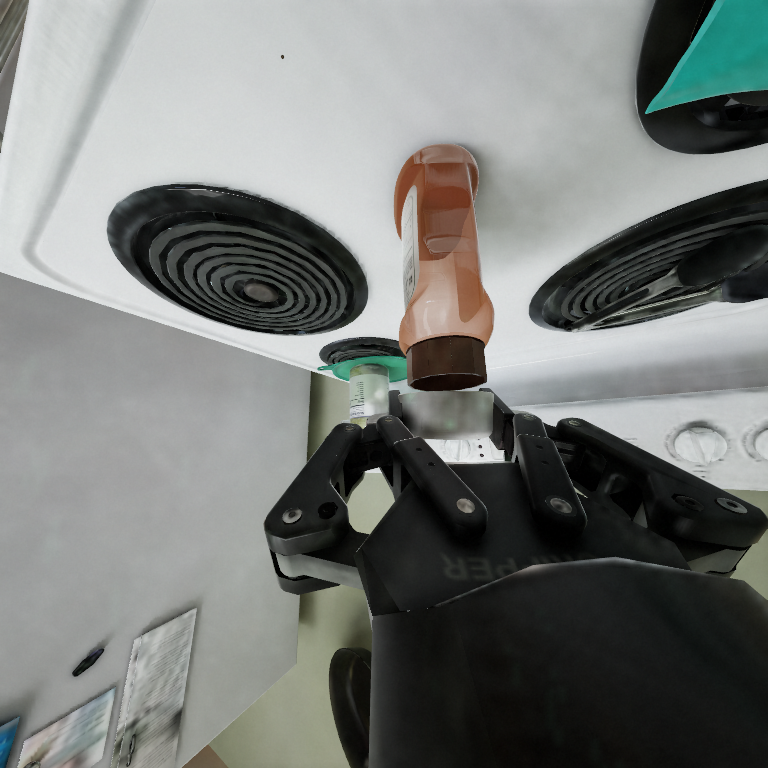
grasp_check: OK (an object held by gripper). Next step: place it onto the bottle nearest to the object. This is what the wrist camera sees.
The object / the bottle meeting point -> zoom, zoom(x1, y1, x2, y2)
zoom(350, 340, 530, 520)
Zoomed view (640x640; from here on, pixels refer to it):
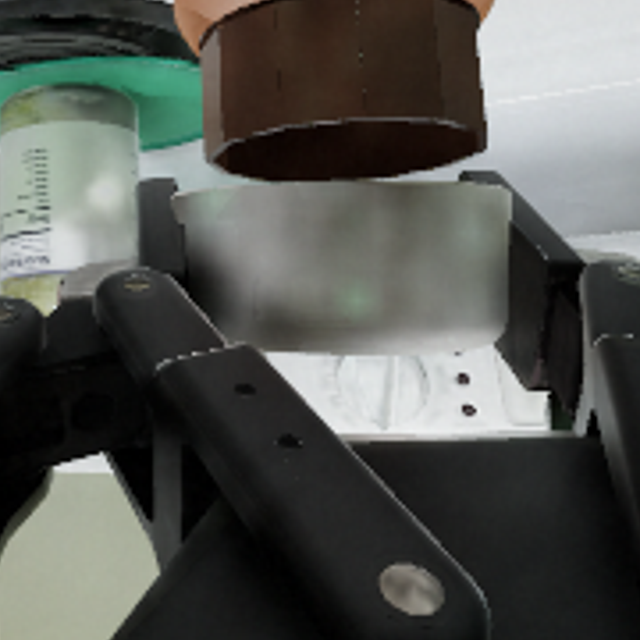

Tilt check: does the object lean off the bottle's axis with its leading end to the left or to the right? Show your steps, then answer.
Leading end at (333, 194)
20 mm back along its center line: (337, 316)
If it were straight, that would be at (341, 316)
The difference has a component of 4.5 px to the left
At about 6.33 px/mm, that's 4.5 / 6.33 = 0.7 mm
Its back end leans asin(0.7 / 20) = 2° that way, so its leading end points to the right
=> Right

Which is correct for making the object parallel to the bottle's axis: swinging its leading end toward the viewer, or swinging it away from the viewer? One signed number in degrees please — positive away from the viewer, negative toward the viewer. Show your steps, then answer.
If it were straight, the object would be seen about 79° from end-on
It's seen about 86° from end-on
Its back end leans 86 - 79 = 7° away from the viewer, so its leading end points toward the viewer
=> 7

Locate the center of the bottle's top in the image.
(343, 156)

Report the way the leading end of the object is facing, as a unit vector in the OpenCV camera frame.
[0.00, -0.99, 0.12]

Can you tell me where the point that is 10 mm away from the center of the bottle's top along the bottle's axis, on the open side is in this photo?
(347, 213)

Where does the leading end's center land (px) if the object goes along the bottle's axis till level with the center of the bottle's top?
(330, 149)
